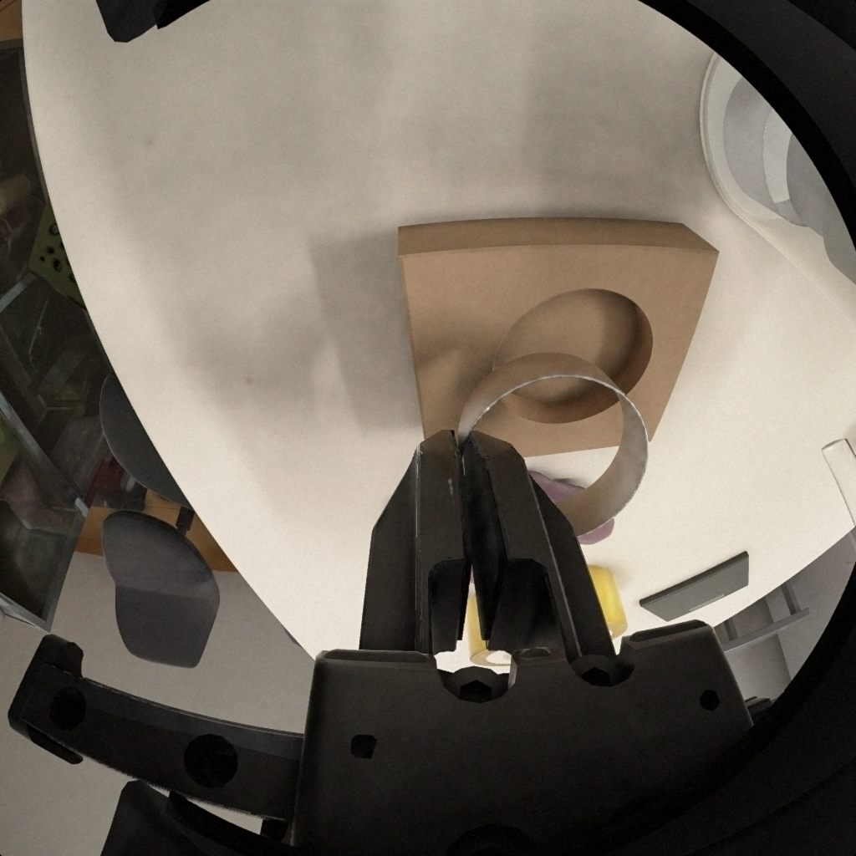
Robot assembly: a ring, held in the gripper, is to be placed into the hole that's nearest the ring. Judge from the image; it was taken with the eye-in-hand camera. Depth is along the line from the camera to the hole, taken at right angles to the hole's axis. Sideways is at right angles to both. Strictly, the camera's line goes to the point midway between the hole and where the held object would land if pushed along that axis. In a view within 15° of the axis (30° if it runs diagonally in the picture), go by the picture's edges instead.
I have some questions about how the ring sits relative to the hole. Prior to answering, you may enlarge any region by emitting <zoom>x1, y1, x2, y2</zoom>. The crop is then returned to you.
<zoom>320, 140, 760, 580</zoom>
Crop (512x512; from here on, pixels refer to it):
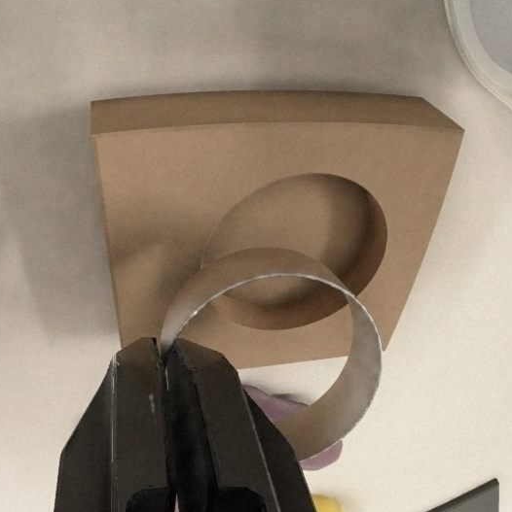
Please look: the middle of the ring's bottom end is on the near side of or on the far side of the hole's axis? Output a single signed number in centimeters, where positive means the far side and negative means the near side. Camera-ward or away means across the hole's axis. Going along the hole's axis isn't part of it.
0.37
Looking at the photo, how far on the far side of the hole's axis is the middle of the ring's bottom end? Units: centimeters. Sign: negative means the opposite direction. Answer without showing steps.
0.37
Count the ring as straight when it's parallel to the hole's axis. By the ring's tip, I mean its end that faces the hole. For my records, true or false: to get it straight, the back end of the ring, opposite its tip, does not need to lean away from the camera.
False
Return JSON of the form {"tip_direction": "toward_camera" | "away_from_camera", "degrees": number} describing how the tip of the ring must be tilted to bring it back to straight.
{"tip_direction": "toward_camera", "degrees": 21.8}
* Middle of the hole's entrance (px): (298,261)
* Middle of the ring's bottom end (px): (261,344)
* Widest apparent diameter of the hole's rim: 196 px
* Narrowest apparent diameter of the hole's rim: 145 px
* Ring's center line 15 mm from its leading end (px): (274,377)
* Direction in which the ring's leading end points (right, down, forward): [0.06, -0.44, 0.89]
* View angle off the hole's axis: 44.3°
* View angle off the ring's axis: 29.7°
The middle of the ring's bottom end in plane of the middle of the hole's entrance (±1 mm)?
No
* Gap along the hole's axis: 1.73 cm
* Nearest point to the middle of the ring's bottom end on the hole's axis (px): (321,309)
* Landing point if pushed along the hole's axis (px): (244,294)
